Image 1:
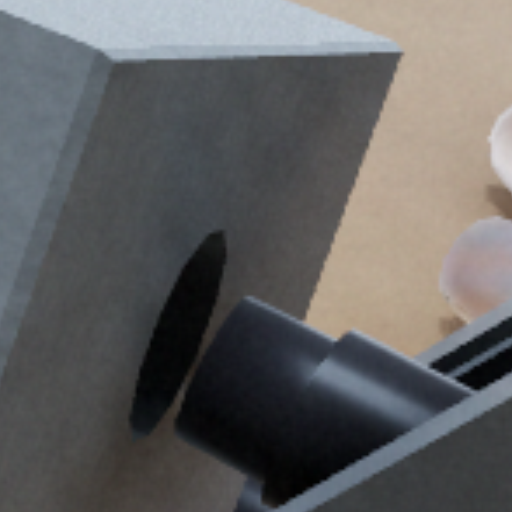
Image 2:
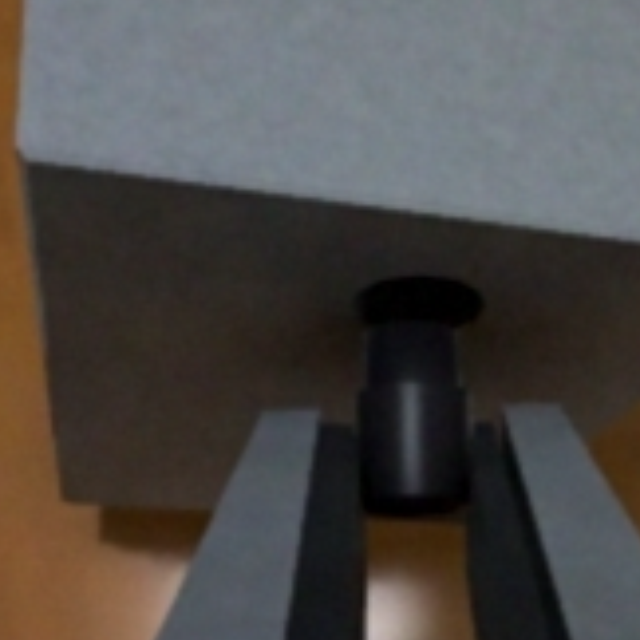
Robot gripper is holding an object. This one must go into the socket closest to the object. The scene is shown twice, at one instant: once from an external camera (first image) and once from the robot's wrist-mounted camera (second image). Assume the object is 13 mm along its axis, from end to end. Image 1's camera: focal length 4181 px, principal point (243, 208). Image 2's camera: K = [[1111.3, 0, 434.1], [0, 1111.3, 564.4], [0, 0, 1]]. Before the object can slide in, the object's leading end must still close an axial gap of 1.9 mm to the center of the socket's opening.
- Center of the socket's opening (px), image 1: (178, 335)
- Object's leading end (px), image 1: (212, 365)
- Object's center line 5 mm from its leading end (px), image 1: (318, 421)
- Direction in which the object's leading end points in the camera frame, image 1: [-0.88, -0.45, 0.16]
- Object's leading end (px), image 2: (410, 334)
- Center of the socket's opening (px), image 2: (418, 306)
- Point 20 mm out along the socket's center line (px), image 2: (422, 587)
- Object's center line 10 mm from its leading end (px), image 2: (413, 475)
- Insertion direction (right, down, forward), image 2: [-0.02, -0.98, 0.20]
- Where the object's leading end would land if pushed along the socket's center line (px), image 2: (410, 309)
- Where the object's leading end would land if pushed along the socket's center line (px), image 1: (171, 349)

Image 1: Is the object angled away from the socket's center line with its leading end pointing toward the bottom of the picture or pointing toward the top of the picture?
Up

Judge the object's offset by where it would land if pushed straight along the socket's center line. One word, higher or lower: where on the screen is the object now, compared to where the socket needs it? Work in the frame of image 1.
lower

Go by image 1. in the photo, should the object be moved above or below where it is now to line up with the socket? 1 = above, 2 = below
1
